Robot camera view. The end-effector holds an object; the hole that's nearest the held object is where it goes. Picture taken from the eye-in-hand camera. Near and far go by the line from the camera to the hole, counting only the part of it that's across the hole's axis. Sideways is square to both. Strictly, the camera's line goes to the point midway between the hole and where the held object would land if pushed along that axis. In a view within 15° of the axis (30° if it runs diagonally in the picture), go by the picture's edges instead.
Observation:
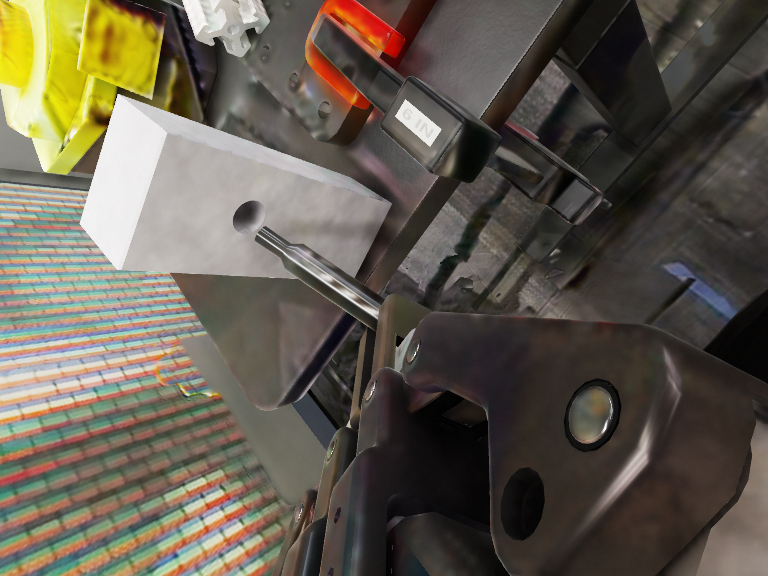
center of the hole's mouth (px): (249, 217)
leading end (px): (260, 234)
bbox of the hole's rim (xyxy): [232, 200, 265, 233]
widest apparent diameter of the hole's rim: 37 px
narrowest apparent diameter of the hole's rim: 28 px
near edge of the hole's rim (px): (238, 207)
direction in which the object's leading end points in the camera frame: [-0.83, -0.56, 0.06]
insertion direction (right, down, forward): [-0.70, -0.53, 0.48]
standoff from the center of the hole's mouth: 0.5 cm
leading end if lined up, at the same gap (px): (257, 224)
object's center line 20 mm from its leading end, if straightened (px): (299, 266)
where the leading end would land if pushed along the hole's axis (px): (252, 227)
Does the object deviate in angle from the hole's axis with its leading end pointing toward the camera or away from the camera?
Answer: toward
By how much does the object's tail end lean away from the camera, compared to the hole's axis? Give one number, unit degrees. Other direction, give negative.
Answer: 25
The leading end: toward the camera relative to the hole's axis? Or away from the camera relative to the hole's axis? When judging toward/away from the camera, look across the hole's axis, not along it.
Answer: away
